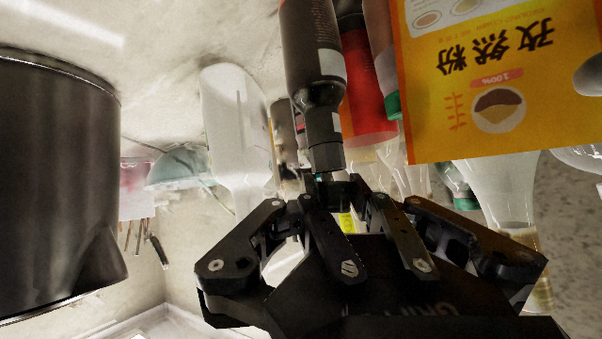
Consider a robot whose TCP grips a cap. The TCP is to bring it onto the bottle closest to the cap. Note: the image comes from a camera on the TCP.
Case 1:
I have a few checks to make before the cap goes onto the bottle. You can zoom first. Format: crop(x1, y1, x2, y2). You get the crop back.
crop(270, 130, 370, 230)
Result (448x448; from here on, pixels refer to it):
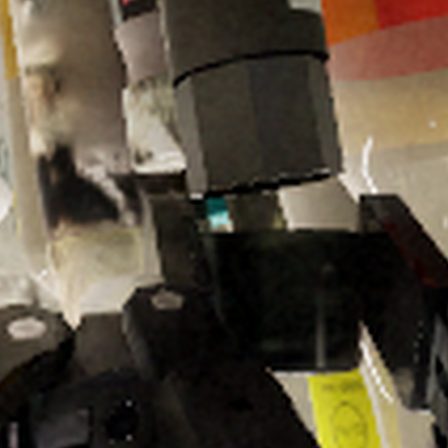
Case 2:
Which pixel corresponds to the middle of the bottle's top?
(266, 185)
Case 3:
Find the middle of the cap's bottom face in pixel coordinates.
(266, 234)
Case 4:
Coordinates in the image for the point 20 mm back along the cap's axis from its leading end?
(270, 345)
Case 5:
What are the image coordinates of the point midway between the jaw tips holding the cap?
(269, 245)
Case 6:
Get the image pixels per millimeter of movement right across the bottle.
5.5
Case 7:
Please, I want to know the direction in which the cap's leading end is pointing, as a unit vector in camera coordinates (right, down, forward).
[-0.02, -0.99, 0.11]
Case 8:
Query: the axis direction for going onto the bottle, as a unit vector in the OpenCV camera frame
[-0.15, -0.98, 0.11]
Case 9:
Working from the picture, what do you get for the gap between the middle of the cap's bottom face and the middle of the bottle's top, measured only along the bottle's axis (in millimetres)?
8.7 mm
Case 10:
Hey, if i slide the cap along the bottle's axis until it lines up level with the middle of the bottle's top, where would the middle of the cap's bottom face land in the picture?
(258, 187)
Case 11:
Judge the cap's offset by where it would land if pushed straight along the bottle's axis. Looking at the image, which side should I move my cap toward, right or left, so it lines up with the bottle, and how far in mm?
Right, 1.5 mm
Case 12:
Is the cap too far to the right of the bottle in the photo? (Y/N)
N
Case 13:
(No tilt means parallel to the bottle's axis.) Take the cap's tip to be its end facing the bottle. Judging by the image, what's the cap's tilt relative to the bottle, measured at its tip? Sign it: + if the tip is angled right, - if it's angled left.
7°
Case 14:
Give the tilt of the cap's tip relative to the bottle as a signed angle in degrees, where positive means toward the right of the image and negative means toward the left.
+7°
